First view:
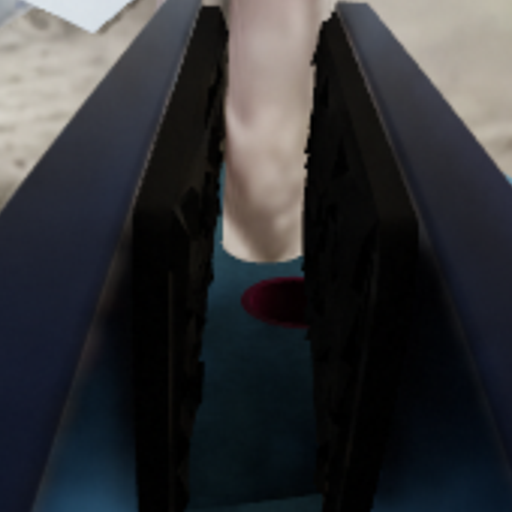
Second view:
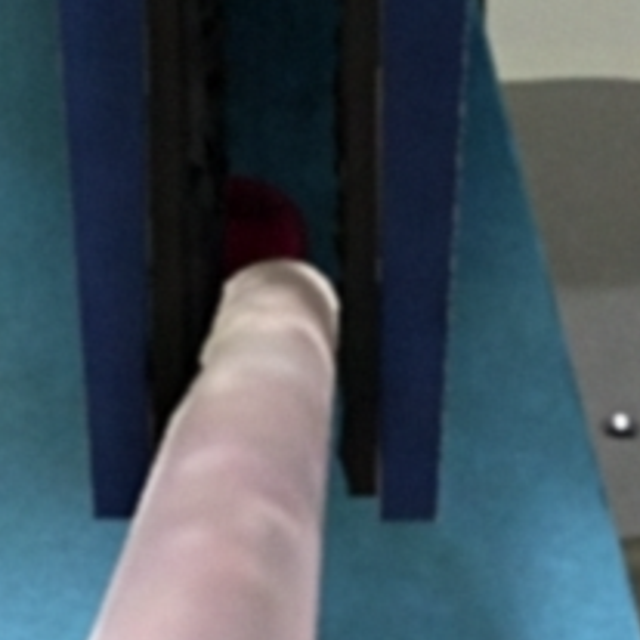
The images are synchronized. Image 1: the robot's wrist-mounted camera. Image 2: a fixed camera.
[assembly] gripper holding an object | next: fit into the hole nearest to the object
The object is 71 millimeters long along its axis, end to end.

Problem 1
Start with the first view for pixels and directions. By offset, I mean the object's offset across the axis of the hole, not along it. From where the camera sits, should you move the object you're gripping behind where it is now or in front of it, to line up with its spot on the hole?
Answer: In front

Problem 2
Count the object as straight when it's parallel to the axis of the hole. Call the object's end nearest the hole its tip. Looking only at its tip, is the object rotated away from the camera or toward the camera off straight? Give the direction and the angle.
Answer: Away from the camera, 8°

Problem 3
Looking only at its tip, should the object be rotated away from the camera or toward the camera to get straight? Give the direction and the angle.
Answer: Toward the camera, 8°

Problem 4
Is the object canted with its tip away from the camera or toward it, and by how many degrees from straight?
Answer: Tip away from the camera, 8°

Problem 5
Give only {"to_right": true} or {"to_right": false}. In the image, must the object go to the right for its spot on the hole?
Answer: {"to_right": true}
